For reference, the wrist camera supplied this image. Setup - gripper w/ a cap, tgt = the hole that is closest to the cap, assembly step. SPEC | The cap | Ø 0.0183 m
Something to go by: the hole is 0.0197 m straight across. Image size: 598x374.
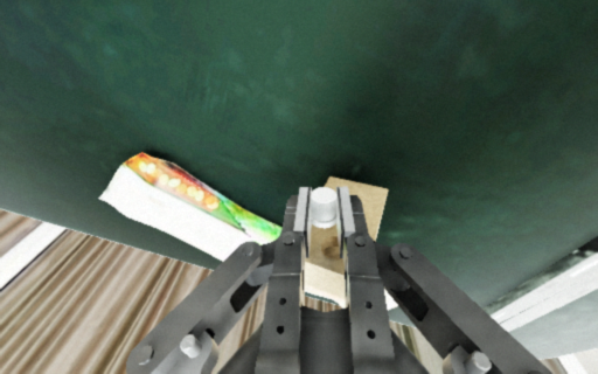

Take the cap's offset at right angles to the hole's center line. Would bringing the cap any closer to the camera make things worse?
No
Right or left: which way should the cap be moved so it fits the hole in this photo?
right
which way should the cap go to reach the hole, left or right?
right
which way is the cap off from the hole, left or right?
left
